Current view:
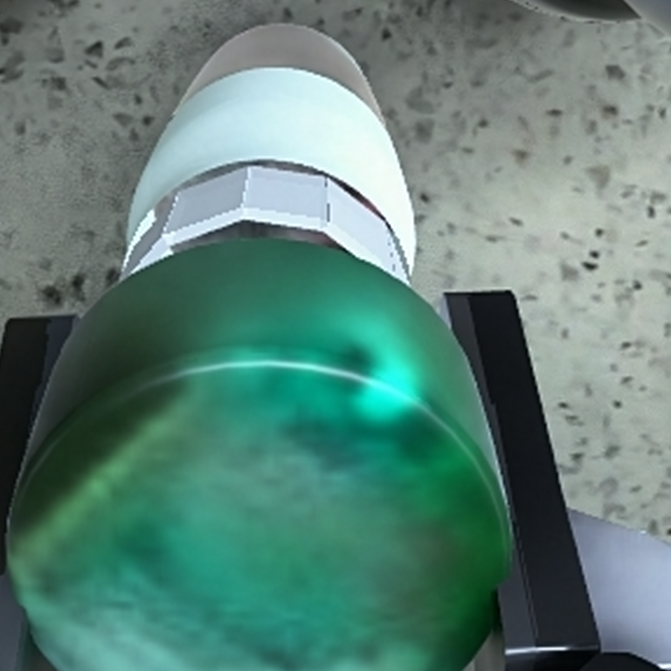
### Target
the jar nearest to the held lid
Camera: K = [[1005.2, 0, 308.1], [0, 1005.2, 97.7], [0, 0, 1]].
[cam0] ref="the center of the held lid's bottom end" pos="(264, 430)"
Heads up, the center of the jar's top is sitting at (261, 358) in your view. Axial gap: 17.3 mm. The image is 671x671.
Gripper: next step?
Tilt the held lid's rear end 2° left and 6° towards the camera, pivoting on its leading end. Shift the held lid 1 mm left and 2 mm away from the camera. Then guide it straight on.
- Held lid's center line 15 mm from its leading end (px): (261, 552)
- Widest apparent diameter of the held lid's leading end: 433 px
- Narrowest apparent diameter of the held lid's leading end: 358 px
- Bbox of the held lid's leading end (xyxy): [47, 236, 479, 595]
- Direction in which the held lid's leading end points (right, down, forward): [-0.02, -0.36, 0.93]
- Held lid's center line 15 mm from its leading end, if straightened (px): (256, 535)
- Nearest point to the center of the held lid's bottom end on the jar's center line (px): (252, 449)
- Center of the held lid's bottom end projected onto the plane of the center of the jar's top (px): (272, 342)
